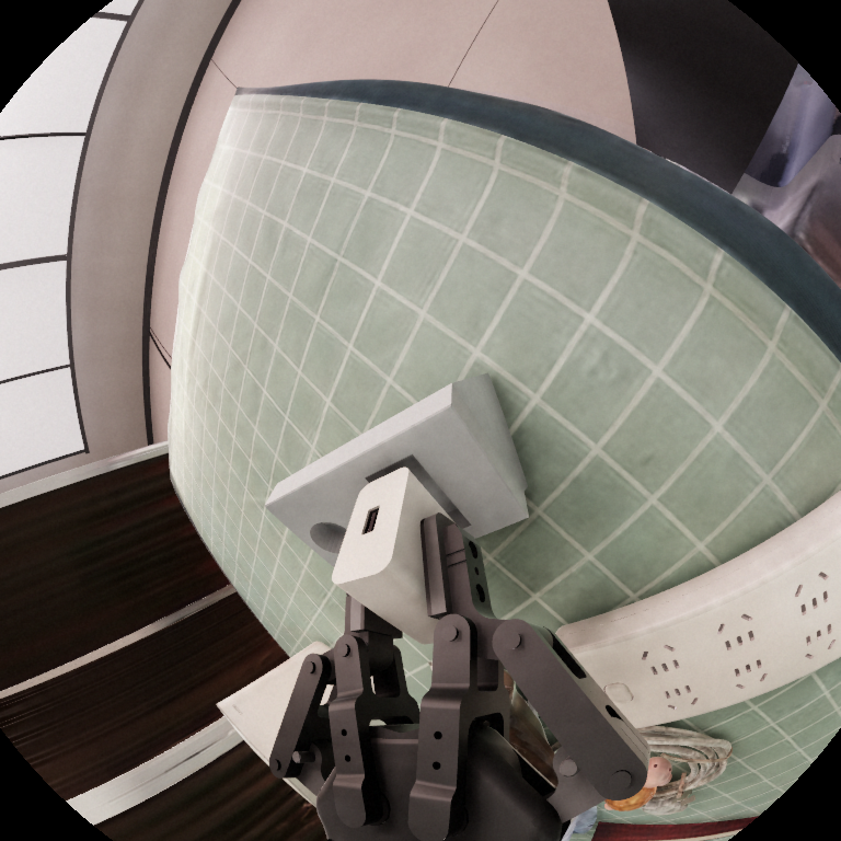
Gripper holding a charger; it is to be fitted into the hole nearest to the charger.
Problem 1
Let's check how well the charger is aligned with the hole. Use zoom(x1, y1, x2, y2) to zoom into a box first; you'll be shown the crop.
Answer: zoom(300, 400, 570, 670)
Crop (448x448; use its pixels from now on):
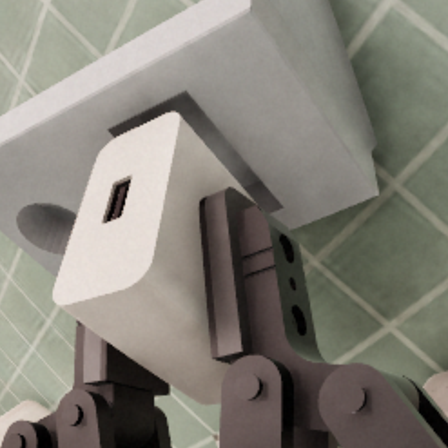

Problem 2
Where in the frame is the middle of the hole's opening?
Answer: (199, 171)

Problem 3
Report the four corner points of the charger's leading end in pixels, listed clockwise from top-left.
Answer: (106, 142), (176, 108), (280, 227), (214, 251)

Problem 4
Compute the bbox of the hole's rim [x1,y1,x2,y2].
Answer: [107, 90, 284, 236]

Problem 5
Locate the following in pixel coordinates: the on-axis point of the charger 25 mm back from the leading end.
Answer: (186, 263)

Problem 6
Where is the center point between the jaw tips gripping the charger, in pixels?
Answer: (181, 253)

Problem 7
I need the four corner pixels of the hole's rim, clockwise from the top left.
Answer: (107, 129), (185, 90), (284, 207), (209, 236)

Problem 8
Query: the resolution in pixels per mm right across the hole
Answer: 3.6

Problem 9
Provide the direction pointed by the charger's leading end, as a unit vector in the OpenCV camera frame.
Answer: [0.10, -0.51, 0.85]

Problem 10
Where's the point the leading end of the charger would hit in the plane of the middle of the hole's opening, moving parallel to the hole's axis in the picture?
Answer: (200, 163)

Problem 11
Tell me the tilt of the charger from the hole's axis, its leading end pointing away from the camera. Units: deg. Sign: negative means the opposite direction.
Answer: 0

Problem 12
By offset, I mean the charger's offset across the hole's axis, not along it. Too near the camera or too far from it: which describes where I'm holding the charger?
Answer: Too near the camera.
